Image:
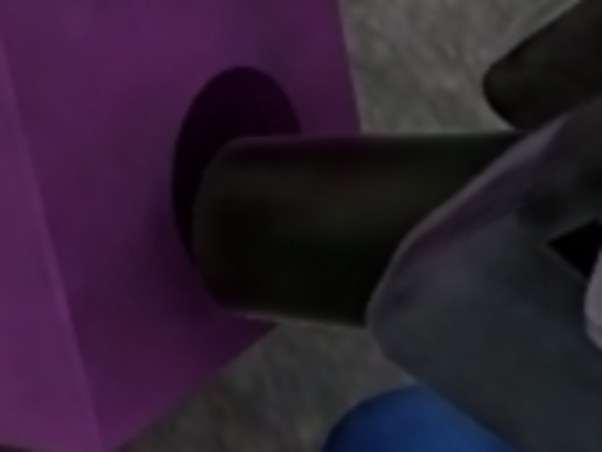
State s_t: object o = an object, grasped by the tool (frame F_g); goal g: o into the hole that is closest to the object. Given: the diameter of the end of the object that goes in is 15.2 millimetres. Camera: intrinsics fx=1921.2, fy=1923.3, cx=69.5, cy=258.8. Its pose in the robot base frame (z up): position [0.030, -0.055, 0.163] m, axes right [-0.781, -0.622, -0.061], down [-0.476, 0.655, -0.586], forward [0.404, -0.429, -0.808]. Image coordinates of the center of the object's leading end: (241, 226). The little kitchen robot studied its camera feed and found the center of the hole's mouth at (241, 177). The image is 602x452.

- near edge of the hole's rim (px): (171, 171)
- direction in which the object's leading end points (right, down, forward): [-0.78, -0.05, 0.62]
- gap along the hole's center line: 2.3 mm
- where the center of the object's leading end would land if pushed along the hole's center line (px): (218, 224)

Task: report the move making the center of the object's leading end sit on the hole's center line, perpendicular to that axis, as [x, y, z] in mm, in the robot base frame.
[1.0, -4.6, 0.7]

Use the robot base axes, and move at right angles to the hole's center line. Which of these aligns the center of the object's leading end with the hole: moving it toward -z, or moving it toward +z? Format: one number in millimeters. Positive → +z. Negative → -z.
+0.7

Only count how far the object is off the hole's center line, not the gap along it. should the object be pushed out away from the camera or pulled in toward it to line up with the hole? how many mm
pushed out away from the camera, 2.6 mm

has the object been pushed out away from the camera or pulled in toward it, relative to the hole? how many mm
pulled in toward the camera, 2.6 mm

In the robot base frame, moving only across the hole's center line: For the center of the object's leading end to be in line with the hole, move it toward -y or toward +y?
-y

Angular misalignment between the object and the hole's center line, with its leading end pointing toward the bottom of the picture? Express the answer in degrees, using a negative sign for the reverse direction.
+1.3

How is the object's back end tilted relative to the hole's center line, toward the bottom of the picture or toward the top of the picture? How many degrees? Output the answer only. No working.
1.3 degrees up

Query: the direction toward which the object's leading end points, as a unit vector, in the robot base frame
[0.89, 0.19, -0.43]

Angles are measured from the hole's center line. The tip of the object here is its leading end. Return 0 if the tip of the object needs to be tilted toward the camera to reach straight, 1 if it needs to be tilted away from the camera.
1

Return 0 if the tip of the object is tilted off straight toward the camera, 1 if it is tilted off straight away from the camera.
0
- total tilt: 3.7 degrees
